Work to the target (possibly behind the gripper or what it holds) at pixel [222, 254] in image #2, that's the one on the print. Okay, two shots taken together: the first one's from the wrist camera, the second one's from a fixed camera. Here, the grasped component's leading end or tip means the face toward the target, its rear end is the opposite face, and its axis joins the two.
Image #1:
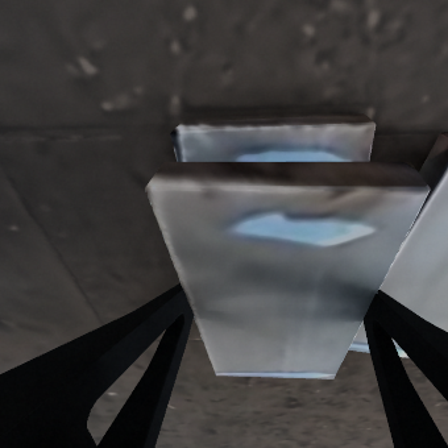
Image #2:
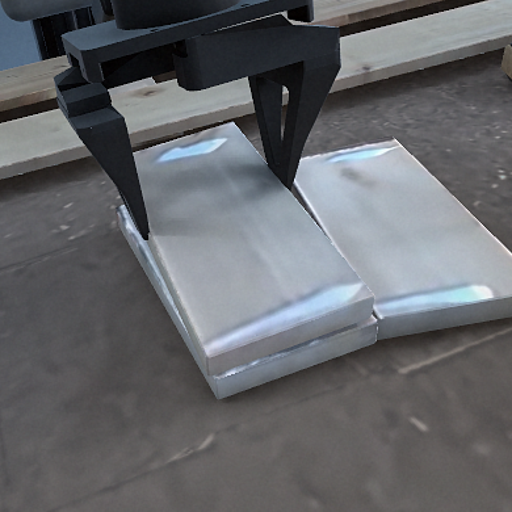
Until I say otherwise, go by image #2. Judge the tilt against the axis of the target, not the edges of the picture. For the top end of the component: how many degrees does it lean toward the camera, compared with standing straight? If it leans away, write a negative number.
+7°
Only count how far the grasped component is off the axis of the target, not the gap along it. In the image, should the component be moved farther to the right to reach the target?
No
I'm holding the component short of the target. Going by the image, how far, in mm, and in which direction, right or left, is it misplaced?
1.2 mm, right
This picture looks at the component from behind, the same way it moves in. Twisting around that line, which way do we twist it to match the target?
Counterclockwise.
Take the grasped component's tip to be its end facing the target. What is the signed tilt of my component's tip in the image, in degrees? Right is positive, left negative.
-2°
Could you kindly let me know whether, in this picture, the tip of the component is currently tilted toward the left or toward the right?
The tip is tilted toward the left.
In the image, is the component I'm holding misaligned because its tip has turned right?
No
